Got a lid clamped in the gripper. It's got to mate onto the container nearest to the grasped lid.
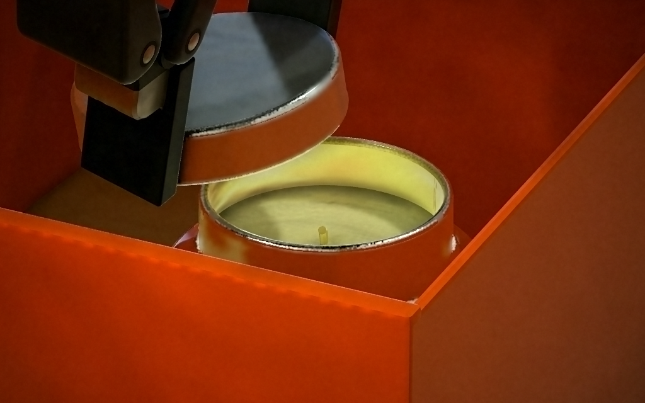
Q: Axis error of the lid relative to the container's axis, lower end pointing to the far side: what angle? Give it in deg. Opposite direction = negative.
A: +2

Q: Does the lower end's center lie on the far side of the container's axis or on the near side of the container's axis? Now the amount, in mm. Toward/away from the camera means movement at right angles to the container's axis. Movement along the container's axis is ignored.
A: 14.4 mm to the far side

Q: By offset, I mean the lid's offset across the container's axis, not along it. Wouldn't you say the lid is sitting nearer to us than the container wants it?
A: No
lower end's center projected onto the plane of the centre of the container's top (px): (214, 162)
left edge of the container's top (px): (197, 189)
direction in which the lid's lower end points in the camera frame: [0.14, 0.87, 0.48]
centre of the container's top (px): (326, 189)

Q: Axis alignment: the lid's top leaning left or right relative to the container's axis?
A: left

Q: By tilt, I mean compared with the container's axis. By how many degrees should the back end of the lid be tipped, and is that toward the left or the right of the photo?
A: 8°, toward the right.
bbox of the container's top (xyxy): [198, 134, 452, 248]
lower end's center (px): (214, 120)
